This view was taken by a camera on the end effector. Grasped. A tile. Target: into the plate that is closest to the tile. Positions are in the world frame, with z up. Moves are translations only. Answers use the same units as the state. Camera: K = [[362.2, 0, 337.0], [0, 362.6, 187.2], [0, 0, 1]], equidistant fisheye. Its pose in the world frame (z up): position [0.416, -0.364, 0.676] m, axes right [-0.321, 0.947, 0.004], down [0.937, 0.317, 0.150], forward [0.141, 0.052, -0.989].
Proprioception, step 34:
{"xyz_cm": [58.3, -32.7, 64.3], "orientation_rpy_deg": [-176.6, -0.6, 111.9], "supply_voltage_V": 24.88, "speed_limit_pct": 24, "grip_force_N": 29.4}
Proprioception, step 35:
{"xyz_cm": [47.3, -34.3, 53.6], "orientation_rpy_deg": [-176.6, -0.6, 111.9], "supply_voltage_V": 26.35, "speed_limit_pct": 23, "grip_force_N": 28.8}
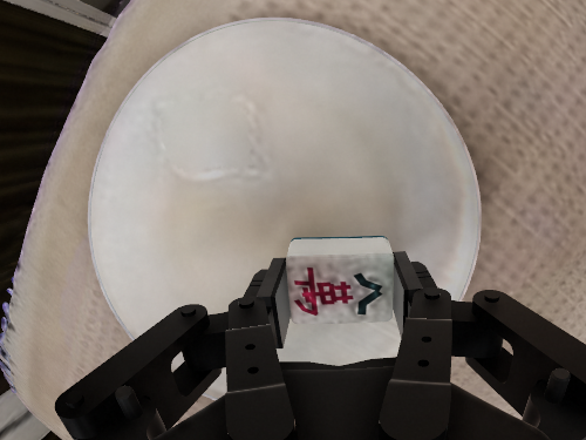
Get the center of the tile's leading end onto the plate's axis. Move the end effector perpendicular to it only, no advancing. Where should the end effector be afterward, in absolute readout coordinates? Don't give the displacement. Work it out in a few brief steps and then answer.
Now at [47.3, -34.3, 53.6]
Move by [-0.4, -3.9, 0.0]
x: 47.3 - 0.4 = 46.9
y: -34.3 - 3.9 = -38.2
z: 53.6 + 0.0 = 53.6
=> [46.9, -38.2, 53.6]
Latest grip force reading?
28.8 N
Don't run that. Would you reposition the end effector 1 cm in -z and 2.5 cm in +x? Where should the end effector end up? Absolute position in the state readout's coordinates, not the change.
[49.8, -34.3, 52.6]
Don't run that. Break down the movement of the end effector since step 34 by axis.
[-11.0, -1.6, -10.7]
